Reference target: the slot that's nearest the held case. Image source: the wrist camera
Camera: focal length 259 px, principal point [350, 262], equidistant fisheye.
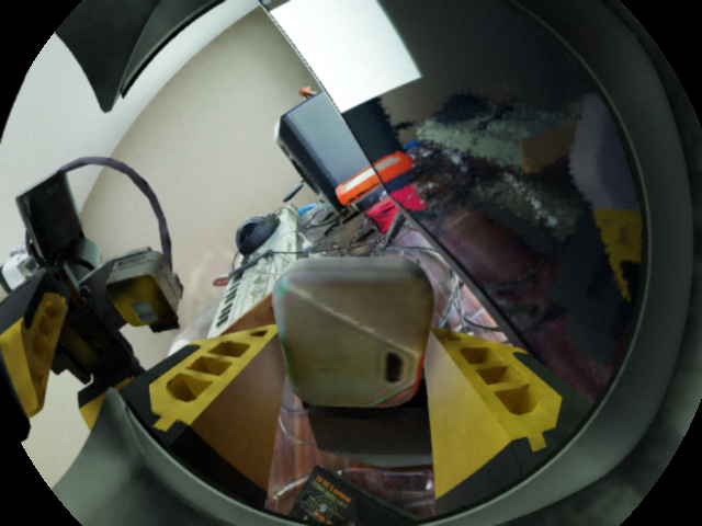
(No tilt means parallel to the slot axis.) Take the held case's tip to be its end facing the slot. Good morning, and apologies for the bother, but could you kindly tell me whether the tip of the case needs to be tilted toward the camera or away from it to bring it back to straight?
Away

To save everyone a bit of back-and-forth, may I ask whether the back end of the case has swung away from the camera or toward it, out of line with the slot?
Away

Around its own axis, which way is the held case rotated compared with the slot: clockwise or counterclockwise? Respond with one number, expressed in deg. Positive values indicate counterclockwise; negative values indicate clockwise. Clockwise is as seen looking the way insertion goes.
3

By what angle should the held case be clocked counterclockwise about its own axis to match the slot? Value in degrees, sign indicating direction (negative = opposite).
-3

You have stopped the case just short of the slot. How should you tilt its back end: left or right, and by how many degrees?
Right, 3°

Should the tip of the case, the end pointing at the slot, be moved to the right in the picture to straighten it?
No

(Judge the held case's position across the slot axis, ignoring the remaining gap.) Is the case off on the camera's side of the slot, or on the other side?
the camera's side

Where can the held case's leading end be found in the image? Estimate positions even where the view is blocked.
[354, 396]

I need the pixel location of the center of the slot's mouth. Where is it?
[421, 392]

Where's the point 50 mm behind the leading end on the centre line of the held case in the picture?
[353, 302]

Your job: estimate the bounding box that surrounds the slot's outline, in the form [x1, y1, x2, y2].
[364, 377, 475, 405]

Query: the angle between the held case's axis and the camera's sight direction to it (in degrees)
38°

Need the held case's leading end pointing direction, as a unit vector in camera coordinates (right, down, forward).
[0.01, 0.93, 0.38]

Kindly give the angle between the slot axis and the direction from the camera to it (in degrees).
34°

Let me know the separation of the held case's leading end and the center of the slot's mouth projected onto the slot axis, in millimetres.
5 mm

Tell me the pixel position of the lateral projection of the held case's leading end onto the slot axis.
[423, 387]

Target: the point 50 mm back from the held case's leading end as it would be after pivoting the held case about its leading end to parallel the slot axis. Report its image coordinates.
[356, 315]

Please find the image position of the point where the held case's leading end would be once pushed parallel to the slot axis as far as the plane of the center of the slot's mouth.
[354, 401]
